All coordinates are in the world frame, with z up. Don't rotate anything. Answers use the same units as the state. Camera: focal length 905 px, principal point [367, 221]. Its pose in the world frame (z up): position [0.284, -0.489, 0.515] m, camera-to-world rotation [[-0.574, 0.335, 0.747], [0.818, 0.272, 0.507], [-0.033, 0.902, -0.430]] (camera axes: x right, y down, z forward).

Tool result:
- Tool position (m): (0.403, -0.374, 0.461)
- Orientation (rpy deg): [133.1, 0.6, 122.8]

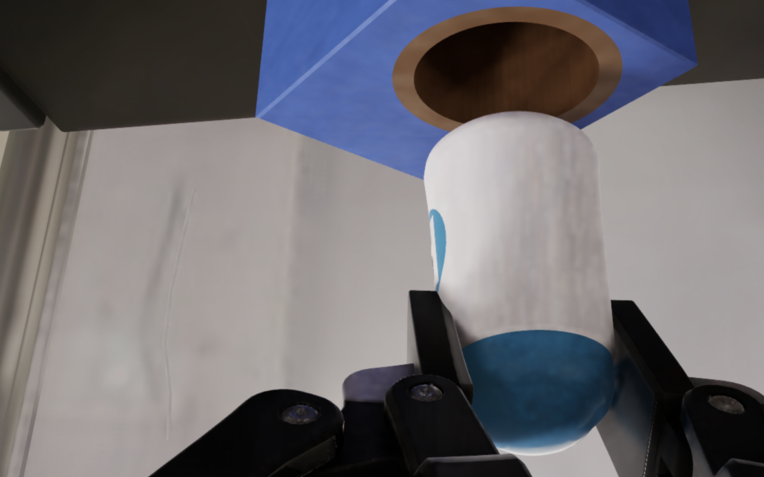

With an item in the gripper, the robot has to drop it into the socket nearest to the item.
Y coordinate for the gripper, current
-0.374 m
